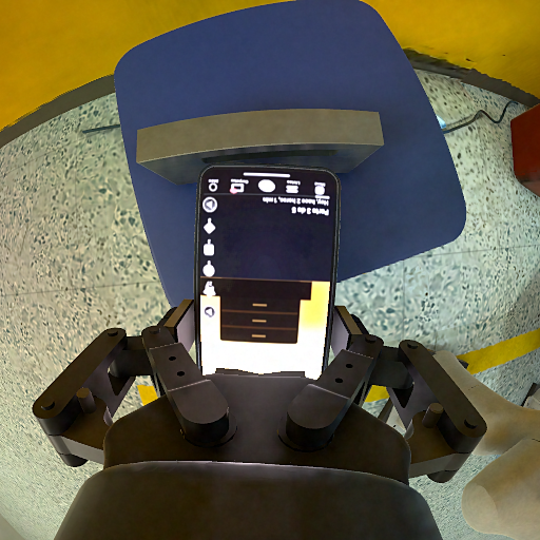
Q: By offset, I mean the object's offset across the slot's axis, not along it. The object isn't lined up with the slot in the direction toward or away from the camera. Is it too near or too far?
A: Too near
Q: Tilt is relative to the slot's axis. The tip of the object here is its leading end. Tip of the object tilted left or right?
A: Right
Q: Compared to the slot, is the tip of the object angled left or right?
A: Right.
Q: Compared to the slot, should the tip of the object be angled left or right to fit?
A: Left.
